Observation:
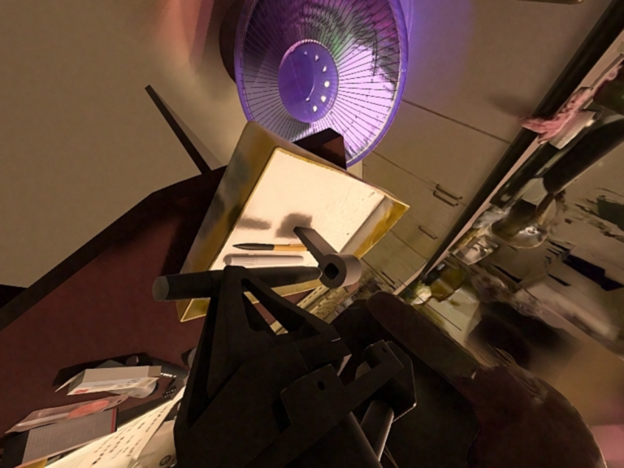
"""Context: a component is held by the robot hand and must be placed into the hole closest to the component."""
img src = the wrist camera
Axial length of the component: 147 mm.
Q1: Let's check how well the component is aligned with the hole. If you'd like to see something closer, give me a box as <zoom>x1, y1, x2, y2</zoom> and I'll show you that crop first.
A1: <zoom>260, 230, 360, 330</zoom>
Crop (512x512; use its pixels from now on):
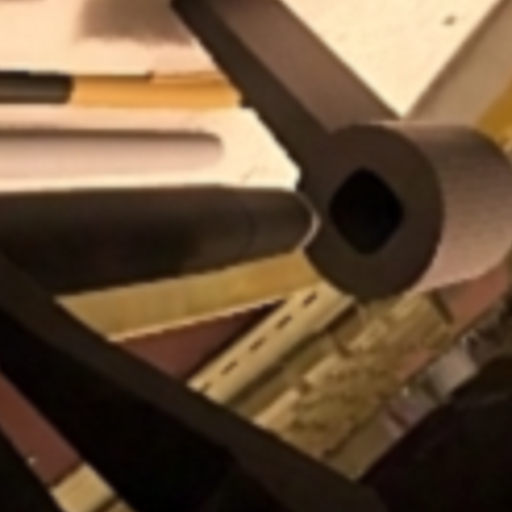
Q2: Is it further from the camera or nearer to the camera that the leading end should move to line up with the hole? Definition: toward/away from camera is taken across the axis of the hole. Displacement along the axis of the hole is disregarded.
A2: Nearer
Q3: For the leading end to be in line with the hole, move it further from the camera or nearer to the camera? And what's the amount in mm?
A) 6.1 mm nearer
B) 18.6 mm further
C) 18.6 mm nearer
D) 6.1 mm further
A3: A
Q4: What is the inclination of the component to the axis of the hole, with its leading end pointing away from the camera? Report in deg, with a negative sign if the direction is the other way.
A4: 0
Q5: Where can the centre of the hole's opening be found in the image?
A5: x=365, y=211
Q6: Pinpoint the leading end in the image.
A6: x=295, y=220
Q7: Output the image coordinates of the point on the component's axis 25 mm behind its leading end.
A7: x=220, y=227
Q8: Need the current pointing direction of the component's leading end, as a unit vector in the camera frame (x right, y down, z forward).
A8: [0.59, 0.09, 0.80]
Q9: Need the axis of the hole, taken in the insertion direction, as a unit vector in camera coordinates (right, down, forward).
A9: [0.58, 0.07, 0.81]
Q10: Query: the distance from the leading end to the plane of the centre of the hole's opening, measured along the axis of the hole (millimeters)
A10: 18.2
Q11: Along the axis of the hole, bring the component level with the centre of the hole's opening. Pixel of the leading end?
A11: x=341, y=213
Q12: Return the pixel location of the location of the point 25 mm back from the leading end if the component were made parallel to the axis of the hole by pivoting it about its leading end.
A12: x=221, y=230
